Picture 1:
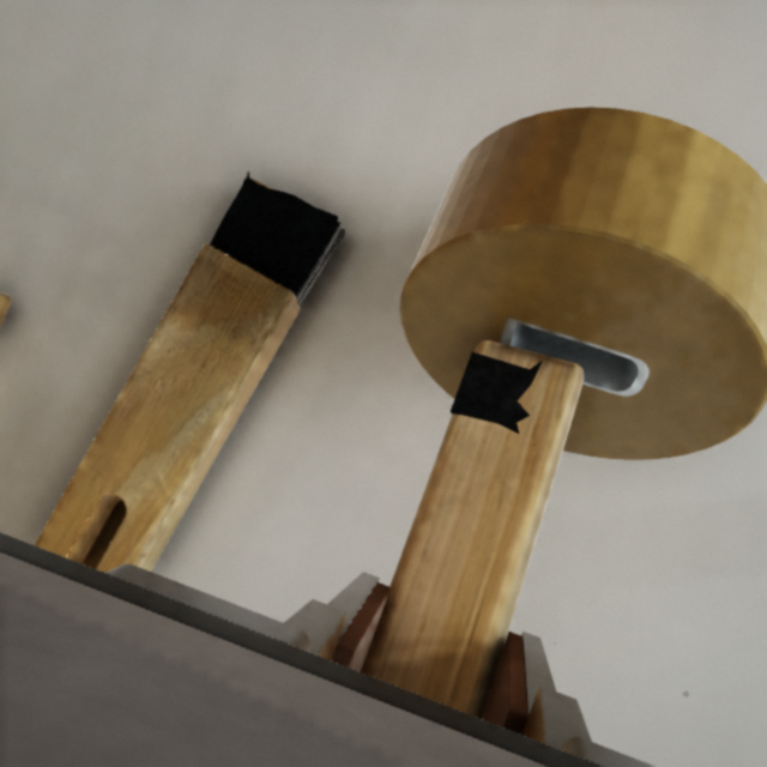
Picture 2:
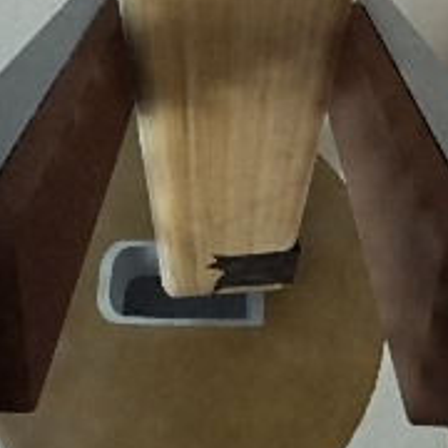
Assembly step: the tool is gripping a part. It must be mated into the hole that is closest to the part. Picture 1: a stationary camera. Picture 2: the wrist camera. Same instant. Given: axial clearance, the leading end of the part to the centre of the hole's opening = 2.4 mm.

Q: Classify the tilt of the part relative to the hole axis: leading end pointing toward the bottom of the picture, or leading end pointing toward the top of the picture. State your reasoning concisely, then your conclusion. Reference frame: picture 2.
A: Leading end at [224, 270]
50 mm back along its center line: [229, 141]
If it were straight, that would be at [230, 175]
The difference has a component of 34.3 px toward the top of the picture
At about 6.37 px/mm, that's 34.3 / 6.37 = 5.4 mm
Its tail end leans asin(5.4 / 50) = 6° that way, so its leading end points toward the bottom of the picture
=> down

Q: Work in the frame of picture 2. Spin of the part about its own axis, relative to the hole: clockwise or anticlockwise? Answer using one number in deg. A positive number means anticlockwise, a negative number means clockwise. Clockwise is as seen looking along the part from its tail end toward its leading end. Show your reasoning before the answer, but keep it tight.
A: Across its leading end, its midline runs from [163, 275] to [285, 265]
Matched to the hole, that would run from [163, 270] to [286, 271]
So it's rolled about 5° anticlockwise
=> +5

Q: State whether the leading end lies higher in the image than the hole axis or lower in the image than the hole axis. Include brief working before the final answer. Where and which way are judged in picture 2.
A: Leading end at [224, 270], hole at [181, 280]
Gap along the axis ≈ 2.4 mm
Pushed straight in, it lands at [224, 273]
Its miss has a component of 6.9 px toward the top of the picture
Scale that way ≈ 4.99 px/mm
Offset = 6.9 / 4.99 = 1.4 mm
=> higher

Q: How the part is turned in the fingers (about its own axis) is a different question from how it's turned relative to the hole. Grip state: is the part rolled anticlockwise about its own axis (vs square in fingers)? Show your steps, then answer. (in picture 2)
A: Across its leading end, its midline runs from [163, 275] to [285, 265]
Square in the fingers, that would run from [163, 268] to [286, 272]
So it's rolled about 6° anticlockwise
=> yes

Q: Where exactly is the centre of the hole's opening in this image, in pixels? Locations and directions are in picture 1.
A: [572, 360]

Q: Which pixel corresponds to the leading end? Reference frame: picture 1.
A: [531, 359]

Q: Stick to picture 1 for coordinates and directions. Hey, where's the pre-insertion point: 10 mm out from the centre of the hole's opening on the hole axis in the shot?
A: [561, 394]

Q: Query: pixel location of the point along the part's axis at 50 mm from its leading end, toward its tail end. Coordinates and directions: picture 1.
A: [465, 557]

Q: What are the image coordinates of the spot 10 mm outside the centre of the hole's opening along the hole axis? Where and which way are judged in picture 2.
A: [179, 267]

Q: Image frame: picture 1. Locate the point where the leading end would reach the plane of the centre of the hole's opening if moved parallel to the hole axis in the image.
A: [533, 351]
